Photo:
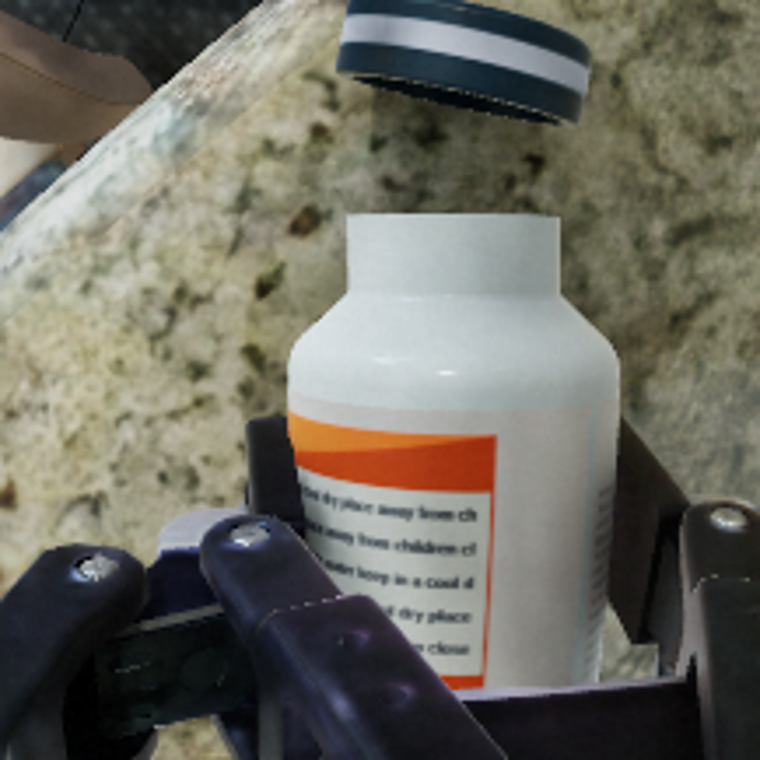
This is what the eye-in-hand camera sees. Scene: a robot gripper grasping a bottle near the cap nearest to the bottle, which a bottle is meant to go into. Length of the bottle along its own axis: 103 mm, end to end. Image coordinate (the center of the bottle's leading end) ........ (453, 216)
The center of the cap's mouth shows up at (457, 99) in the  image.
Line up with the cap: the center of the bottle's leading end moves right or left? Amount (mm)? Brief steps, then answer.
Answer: Leading end at (453, 216), cap at (457, 99)
Gap along the axis ≈ 18.0 mm
Pushed straight in, it lands at (478, 97)
Its miss has a component of 20.5 px right
Scale that way ≈ 6.54 px/mm
Offset = 20.5 / 6.54 = 3.1 mm
=> 3.1 mm left

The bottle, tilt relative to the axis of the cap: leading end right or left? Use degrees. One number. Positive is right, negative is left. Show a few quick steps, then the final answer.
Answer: Leading end at (453, 216)
50 mm back along its center line: (450, 543)
If it were straight, that would be at (380, 527)
The difference has a component of 70.2 px right
At about 6.33 px/mm, that's 70.2 / 6.33 = 11.1 mm
Its rear end leans asin(11.1 / 50) = 13° that way, so its leading end points left
=> -13

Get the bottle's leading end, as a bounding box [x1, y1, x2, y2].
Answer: [347, 213, 560, 218]

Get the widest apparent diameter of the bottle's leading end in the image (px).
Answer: 212

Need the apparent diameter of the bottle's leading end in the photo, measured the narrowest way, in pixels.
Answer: 6

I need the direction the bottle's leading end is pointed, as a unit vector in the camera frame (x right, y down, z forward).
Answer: [-0.03, -0.98, -0.21]
